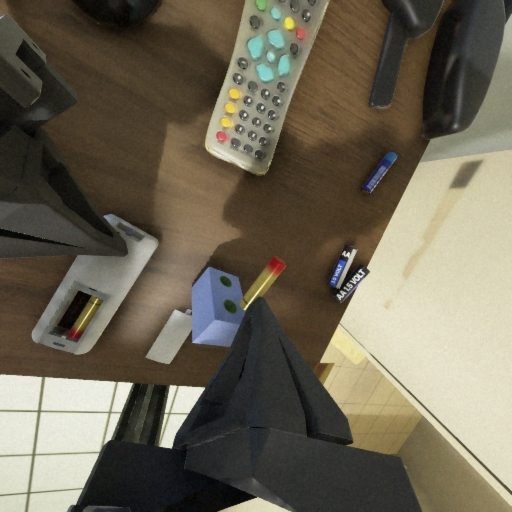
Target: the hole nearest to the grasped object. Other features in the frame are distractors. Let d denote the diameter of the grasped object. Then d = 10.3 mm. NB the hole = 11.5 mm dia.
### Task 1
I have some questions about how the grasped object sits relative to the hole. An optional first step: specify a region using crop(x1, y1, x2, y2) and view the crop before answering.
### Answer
crop(180, 250, 280, 350)
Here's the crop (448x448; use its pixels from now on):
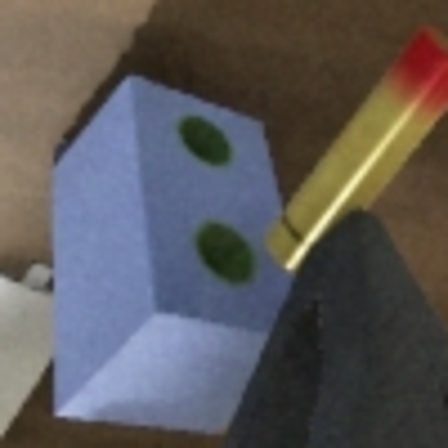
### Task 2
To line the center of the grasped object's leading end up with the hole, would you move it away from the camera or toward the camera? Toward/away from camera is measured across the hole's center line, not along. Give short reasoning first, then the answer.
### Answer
Leading end at [287, 258], hole at [226, 252]
Gap along the axis ≈ 11.2 mm
Pushed straight in, it lands at [247, 296]
Its miss has a component of 14.3 px toward the camera
Scale that way ≈ 3.84 px/mm
Offset = 14.3 / 3.84 = 3.7 mm
Answer: Away
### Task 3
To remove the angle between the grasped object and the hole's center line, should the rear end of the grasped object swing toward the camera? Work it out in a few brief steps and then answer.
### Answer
If it were straight, the grasped object would be seen about 54° from end-on
It's seen about 60° from end-on
Its rear end leans 60 - 54 = 6° away from the camera, so its leading end points toward the camera
Answer: Yes
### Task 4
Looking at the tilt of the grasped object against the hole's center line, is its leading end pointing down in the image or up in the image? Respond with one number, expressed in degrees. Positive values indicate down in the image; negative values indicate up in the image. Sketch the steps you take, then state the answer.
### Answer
Leading end at [287, 258]
30 mm back along its center line: [394, 119]
If it were straight, that would be at [407, 142]
The difference has a component of 25.5 px up in the image
At about 6.68 px/mm, that's 25.5 / 6.68 = 3.8 mm
Its rear end leans asin(3.8 / 30) = 7° that way, so its leading end points down in the image
Answer: 7
